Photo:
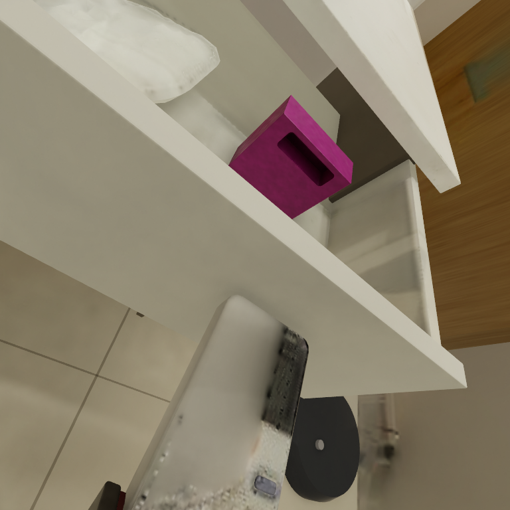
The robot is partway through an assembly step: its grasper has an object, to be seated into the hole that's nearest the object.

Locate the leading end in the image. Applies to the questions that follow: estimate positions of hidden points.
x=266, y=320

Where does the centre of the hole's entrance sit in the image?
x=306, y=160

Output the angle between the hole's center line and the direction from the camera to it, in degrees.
34°

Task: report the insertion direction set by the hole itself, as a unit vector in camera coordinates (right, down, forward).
[0.24, -0.75, 0.62]

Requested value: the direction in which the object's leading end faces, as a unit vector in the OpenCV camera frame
[0.29, -0.68, 0.67]

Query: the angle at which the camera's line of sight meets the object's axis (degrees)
58°

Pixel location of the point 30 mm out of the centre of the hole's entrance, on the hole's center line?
x=300, y=182

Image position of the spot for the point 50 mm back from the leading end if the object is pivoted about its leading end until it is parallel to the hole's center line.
x=241, y=416

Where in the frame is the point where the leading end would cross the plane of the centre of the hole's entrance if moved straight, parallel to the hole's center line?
x=306, y=160

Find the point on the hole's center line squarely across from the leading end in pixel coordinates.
x=265, y=320

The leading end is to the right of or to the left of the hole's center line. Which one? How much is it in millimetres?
Right, 0.4 mm

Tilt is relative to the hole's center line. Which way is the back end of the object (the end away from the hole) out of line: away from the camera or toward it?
Toward it

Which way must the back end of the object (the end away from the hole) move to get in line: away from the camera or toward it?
Away from the camera

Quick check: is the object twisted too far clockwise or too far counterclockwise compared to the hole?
counterclockwise

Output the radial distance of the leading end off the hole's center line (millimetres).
0.8 mm
